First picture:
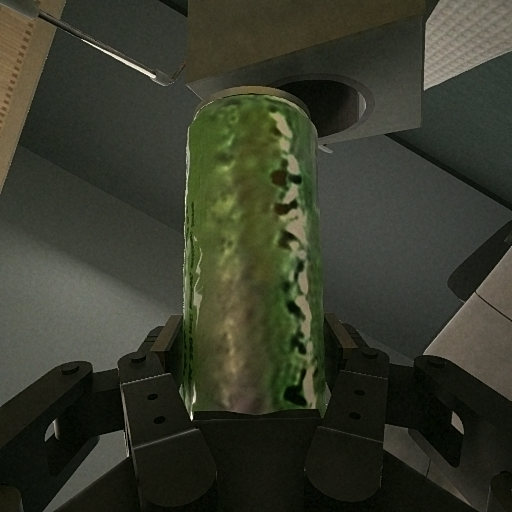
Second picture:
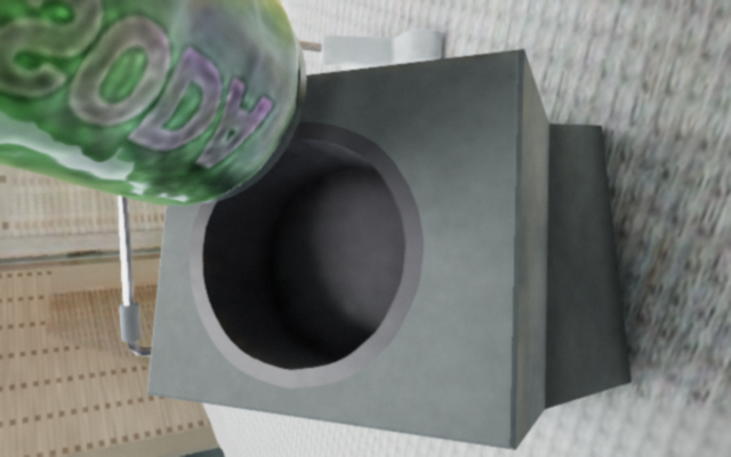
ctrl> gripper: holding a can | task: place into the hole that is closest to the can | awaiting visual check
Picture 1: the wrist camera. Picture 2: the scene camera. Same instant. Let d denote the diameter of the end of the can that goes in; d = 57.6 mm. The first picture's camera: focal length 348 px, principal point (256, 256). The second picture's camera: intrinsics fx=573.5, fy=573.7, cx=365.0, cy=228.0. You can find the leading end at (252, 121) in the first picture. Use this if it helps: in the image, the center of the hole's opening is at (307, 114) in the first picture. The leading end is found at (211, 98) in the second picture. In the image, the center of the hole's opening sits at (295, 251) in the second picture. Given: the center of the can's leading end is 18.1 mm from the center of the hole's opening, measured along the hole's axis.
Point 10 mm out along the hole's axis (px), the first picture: (307, 132)
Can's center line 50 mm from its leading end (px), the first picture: (252, 230)
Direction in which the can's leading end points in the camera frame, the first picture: [-0.01, -0.99, 0.14]
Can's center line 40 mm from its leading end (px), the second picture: (73, 18)
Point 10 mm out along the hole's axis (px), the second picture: (274, 247)
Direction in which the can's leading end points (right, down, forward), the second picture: [0.37, 0.15, 0.92]
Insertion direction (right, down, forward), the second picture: [0.39, 0.14, 0.91]
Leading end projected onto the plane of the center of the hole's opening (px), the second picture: (254, 121)
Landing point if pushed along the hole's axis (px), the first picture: (252, 84)

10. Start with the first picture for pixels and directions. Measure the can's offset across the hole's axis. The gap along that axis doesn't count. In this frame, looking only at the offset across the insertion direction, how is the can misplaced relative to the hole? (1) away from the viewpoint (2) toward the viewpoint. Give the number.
2

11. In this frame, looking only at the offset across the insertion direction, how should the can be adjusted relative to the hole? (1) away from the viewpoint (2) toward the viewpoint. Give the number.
1

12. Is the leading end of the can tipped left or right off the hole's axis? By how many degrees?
Left, 1°

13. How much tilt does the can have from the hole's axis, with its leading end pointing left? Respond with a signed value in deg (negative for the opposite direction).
+1

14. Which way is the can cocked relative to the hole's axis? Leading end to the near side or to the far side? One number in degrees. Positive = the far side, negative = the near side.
+1

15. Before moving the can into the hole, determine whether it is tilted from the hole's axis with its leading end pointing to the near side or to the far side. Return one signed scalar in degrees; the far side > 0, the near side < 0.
+1

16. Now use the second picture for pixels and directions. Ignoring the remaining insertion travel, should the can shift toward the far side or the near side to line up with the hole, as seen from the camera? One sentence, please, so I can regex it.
It should shift toward the near side.

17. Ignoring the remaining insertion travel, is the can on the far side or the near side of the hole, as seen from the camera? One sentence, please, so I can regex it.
It is on the far side.
